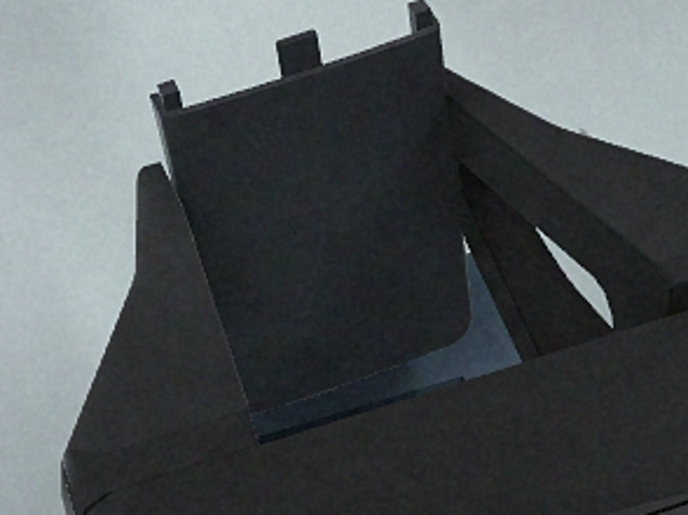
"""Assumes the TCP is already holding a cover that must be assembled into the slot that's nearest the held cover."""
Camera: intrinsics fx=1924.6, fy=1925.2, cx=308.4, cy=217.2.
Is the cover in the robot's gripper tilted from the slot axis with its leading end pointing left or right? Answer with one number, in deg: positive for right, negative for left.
9.0
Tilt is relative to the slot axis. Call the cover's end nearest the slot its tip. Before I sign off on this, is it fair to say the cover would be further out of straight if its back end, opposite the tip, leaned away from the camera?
Yes
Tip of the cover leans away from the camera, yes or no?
No
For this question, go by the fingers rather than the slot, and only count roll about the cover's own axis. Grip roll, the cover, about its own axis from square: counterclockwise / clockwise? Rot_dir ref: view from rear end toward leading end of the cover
counterclockwise
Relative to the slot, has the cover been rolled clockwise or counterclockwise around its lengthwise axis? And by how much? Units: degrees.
0.5° counterclockwise
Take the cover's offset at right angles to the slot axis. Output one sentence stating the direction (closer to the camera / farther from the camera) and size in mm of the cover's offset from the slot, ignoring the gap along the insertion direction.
The cover is 3.0 mm farther from the camera.
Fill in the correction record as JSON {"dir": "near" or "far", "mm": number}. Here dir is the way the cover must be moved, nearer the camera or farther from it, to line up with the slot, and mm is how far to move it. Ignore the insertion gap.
{"dir": "near", "mm": 3.0}
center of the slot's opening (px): [352, 429]
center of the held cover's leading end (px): [352, 370]
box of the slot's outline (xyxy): [225, 380, 474, 477]
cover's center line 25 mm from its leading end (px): [330, 247]
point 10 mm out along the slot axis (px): [354, 393]
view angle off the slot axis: 31.3°
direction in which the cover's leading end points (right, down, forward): [0.14, 0.73, 0.67]
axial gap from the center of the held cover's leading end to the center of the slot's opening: 11.5 mm
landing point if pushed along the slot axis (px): [350, 412]
